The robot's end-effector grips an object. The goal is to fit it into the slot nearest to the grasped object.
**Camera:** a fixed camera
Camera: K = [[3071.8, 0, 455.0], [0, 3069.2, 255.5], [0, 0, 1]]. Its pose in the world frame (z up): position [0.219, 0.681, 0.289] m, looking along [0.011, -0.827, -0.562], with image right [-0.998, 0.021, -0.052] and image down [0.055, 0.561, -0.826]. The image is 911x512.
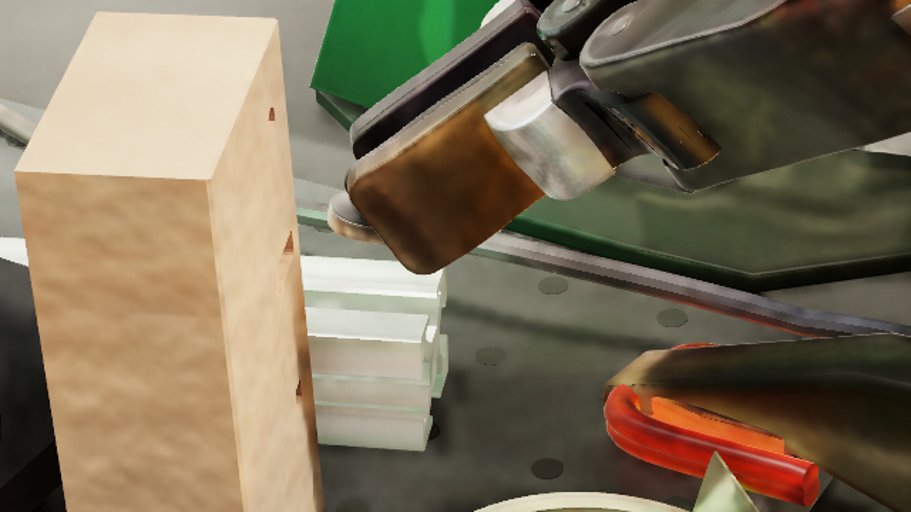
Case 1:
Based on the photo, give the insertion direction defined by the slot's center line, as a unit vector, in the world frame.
[0.98, -0.18, 0.00]
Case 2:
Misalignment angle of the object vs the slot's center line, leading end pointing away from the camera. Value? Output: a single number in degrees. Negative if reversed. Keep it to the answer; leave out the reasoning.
-19
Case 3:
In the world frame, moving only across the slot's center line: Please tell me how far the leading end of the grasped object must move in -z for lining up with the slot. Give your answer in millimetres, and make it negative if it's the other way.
8.4
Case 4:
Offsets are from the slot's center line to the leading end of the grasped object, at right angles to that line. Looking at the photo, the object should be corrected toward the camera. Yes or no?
No
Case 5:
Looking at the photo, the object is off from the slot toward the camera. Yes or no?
Yes
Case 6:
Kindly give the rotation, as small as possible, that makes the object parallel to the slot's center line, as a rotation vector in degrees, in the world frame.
[3, 17, -11]
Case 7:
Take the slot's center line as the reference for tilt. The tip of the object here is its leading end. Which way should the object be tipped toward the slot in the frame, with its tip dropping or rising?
dropping
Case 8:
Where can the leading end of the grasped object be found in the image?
(328, 210)
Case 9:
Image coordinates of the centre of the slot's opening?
(285, 261)
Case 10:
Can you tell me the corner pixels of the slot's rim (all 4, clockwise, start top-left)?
(291, 228), (294, 254), (279, 295), (276, 269)
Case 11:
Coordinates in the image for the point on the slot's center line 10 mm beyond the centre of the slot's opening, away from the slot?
(345, 264)
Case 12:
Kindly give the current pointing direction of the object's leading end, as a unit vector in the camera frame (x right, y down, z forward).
[-0.97, -0.18, -0.17]
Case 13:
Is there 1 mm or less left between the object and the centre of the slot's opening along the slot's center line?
No
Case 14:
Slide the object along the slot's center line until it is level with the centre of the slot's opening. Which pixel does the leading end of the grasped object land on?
(284, 208)
